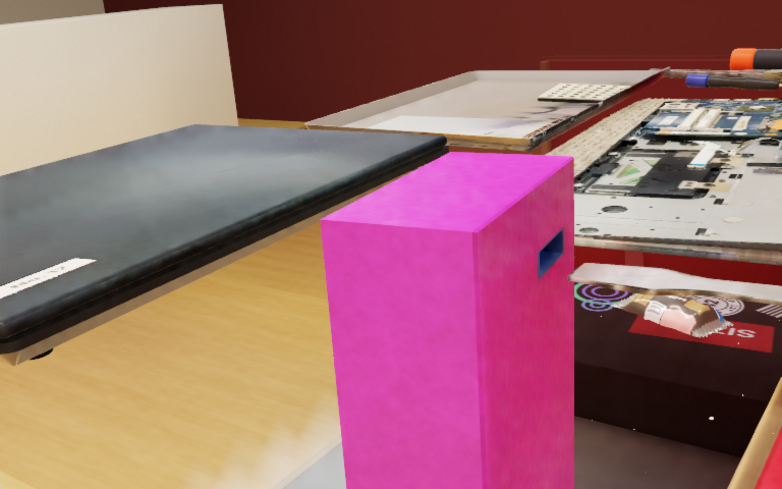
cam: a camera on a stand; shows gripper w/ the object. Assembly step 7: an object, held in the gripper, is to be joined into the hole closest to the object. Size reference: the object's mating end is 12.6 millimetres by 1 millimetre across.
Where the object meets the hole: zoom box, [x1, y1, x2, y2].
[412, 90, 782, 460]
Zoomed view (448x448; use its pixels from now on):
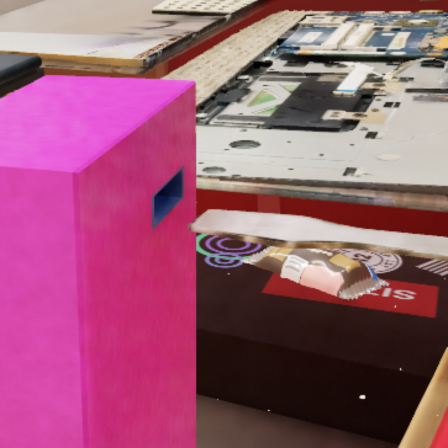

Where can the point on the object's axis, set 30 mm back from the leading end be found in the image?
(379, 240)

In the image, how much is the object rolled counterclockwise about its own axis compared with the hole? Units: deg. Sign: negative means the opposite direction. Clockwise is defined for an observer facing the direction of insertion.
-1

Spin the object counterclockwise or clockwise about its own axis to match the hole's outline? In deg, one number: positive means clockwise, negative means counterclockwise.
-1

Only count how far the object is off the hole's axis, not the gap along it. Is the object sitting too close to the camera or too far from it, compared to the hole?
Too close

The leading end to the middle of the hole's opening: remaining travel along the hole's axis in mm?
7.8 mm

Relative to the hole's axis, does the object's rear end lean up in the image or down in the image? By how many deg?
down, 1°

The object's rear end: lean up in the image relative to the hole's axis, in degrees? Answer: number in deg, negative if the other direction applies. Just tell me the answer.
-1

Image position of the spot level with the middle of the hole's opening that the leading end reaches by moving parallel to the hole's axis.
(150, 215)

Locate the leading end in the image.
(194, 219)

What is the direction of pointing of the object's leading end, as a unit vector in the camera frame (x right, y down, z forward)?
[-0.89, -0.10, 0.45]

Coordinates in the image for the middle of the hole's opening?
(168, 196)
